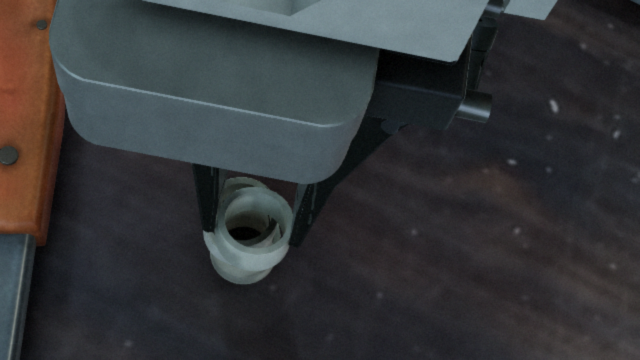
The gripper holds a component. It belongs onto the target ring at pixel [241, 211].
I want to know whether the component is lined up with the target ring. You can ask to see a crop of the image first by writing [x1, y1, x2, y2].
[120, 110, 350, 340]
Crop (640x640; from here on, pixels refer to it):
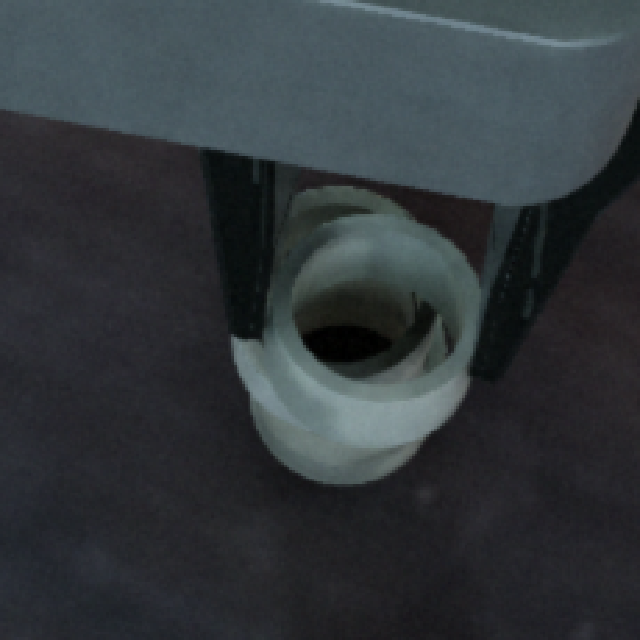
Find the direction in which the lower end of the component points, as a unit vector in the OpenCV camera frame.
[-0.14, 0.50, 0.86]
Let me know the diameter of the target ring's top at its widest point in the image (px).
207
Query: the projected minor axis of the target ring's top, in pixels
193
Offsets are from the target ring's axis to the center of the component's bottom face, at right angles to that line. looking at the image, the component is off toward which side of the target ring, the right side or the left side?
the right side
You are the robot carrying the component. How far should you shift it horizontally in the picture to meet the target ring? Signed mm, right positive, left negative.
-4 mm
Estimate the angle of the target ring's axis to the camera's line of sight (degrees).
19
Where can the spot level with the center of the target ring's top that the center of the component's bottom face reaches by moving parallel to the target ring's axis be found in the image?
(368,361)
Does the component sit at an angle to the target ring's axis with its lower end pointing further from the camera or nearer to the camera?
Nearer
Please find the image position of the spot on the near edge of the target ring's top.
(326,381)
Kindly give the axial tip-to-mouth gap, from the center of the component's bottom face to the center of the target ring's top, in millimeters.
3
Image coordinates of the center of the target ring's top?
(339,282)
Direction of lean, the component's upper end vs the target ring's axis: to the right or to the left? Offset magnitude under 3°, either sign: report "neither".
neither
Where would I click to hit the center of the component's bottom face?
(369,354)
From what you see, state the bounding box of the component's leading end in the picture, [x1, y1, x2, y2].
[264, 262, 472, 449]
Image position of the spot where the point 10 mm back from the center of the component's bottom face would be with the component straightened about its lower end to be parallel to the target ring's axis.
(373,323)
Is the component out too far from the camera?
No
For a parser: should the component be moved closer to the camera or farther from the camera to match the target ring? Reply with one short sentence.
It should be moved farther from the camera.
